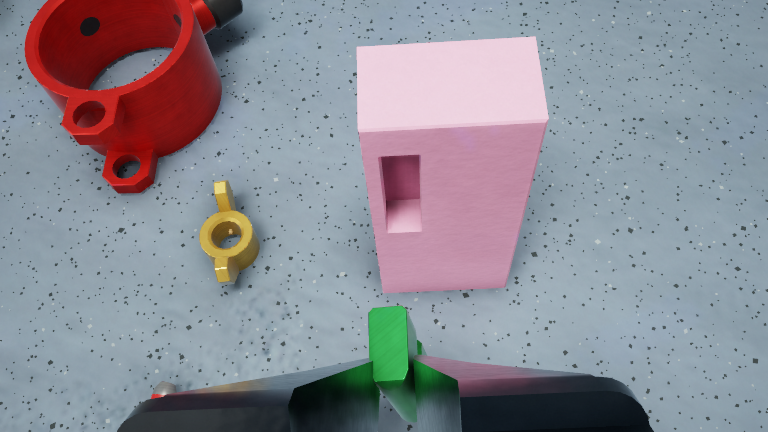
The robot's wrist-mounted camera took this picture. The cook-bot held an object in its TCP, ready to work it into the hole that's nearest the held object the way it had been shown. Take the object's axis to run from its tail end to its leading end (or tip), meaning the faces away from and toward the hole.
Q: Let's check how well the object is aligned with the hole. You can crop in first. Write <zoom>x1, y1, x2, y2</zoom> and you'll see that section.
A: <zoom>190, 50, 550, 410</zoom>
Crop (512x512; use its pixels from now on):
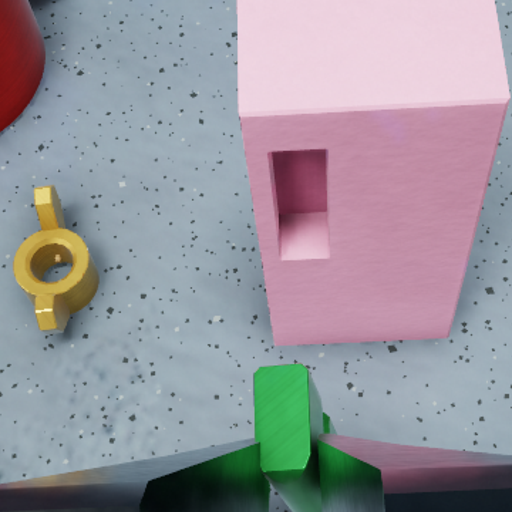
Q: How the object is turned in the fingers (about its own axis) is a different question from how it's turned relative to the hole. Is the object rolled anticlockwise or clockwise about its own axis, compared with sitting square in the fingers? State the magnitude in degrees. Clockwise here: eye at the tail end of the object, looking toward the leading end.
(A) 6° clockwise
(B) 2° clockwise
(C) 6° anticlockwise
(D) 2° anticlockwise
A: C
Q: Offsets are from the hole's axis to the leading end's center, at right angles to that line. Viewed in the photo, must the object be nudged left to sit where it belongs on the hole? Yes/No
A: No
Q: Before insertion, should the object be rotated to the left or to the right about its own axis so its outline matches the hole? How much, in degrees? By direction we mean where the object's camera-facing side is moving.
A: 7° right
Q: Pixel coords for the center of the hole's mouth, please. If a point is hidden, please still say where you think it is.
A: [301, 210]
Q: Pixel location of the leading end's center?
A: [300, 403]
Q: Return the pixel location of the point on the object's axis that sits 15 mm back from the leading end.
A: [303, 478]
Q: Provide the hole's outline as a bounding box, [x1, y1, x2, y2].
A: [267, 148, 330, 260]
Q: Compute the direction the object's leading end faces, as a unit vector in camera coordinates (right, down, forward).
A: [-0.03, -0.89, 0.46]
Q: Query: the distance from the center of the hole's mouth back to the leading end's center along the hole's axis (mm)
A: 43.3
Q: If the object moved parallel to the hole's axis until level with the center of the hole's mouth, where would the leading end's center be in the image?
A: [292, 212]
